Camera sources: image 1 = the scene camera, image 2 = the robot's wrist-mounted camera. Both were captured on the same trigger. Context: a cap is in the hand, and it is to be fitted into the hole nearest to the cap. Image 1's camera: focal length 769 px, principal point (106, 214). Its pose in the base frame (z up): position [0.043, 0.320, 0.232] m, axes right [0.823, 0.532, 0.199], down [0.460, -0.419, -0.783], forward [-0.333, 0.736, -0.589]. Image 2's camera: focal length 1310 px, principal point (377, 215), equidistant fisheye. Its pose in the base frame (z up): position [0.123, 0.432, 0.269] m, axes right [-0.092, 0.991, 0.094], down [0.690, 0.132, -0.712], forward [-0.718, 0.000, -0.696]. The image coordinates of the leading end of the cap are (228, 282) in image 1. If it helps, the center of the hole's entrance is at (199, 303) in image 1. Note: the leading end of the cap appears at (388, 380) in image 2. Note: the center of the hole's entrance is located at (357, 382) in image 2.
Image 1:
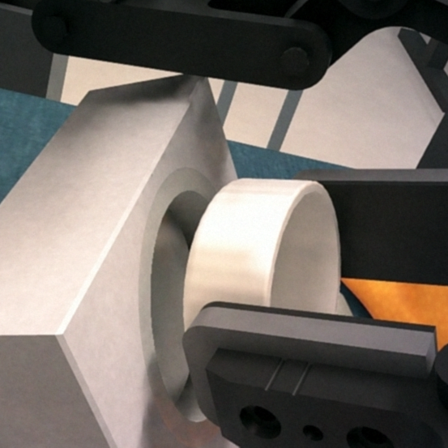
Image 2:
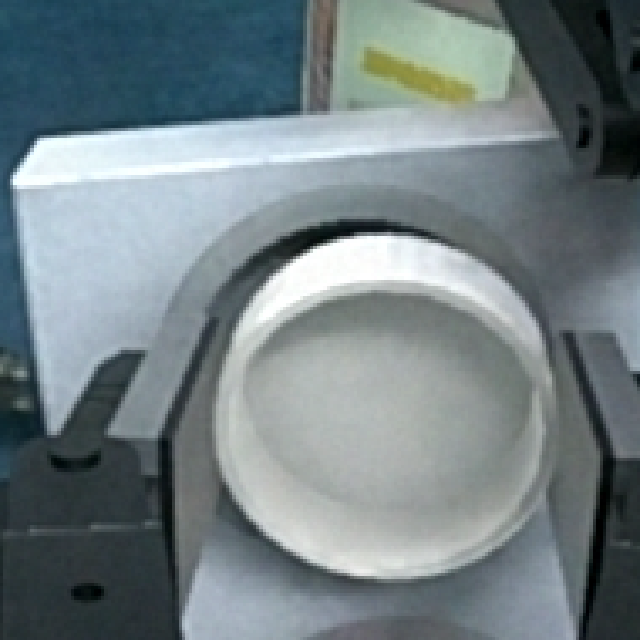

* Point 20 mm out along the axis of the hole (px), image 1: (301, 301)
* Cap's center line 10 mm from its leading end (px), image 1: (278, 289)
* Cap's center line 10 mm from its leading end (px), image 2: (386, 416)
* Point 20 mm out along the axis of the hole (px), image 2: (376, 443)
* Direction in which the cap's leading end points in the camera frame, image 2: [0.03, -0.32, 0.95]
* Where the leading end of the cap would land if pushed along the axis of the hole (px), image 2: (382, 364)
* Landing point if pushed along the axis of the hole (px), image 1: (200, 283)
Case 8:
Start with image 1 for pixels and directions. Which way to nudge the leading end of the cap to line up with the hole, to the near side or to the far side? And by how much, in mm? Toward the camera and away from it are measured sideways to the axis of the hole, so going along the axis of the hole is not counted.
1 mm to the near side
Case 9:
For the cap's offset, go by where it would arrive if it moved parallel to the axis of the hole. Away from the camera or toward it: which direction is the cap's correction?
Toward the camera.
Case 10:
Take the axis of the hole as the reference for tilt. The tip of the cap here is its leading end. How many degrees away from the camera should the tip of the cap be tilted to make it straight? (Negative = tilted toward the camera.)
-4.6°
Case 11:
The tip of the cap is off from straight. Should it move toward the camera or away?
toward
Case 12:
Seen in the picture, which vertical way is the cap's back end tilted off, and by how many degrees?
Down, 9.3°
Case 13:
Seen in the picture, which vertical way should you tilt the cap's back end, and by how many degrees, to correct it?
Up, 9.3°
